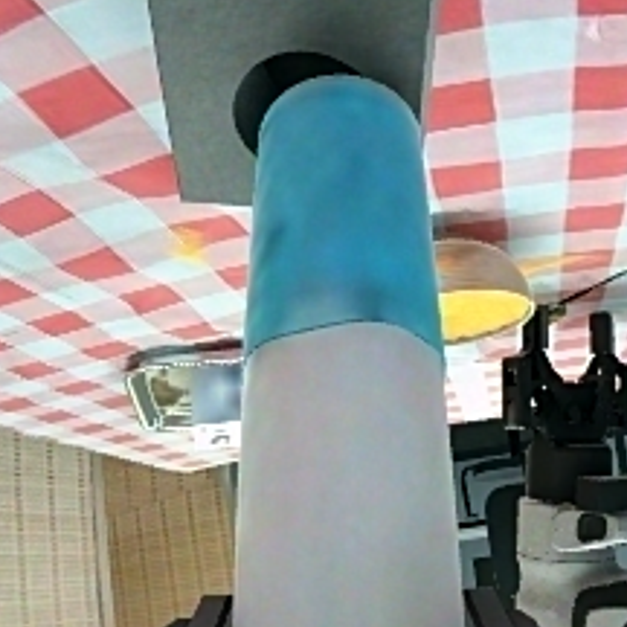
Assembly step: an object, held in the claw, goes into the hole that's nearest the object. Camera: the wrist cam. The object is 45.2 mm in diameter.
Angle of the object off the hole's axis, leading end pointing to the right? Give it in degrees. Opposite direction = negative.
-11

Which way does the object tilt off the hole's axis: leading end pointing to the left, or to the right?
Left

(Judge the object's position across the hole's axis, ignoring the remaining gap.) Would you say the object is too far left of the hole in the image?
No

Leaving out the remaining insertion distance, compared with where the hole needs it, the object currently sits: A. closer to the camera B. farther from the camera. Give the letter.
A

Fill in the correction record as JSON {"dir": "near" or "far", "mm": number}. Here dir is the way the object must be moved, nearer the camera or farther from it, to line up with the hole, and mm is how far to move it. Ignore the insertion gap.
{"dir": "far", "mm": 3.0}
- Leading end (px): [339, 132]
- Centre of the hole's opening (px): [308, 118]
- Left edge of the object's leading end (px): [264, 118]
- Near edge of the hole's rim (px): [329, 55]
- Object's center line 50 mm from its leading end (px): [341, 259]
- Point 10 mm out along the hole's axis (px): [301, 137]
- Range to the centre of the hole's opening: 24.1 cm
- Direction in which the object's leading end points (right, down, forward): [-0.03, -0.91, 0.41]
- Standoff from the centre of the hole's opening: 6.1 mm
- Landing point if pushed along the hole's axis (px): [342, 120]
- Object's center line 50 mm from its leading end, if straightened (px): [303, 248]
